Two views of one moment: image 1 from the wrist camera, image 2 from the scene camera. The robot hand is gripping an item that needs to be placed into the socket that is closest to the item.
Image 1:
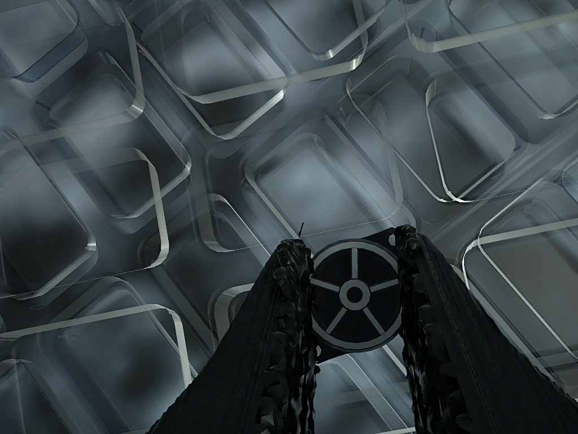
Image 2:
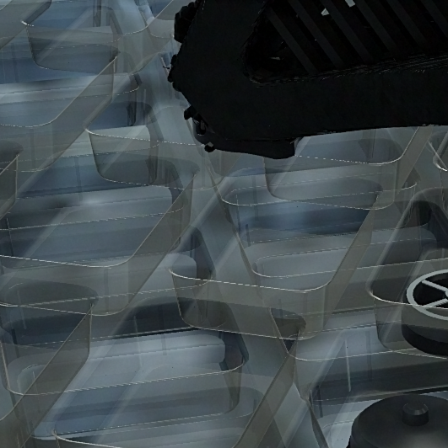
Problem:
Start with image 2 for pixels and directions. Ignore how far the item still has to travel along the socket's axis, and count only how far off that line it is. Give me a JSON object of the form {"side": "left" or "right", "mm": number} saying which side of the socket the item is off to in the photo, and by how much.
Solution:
{"side": "left", "mm": 4.1}
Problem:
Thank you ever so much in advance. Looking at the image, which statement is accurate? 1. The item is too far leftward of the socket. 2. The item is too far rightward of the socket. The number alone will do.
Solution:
1
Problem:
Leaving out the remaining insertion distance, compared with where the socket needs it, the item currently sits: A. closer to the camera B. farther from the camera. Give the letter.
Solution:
B
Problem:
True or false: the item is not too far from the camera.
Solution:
False
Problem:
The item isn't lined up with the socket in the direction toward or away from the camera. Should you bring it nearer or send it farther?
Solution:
Nearer
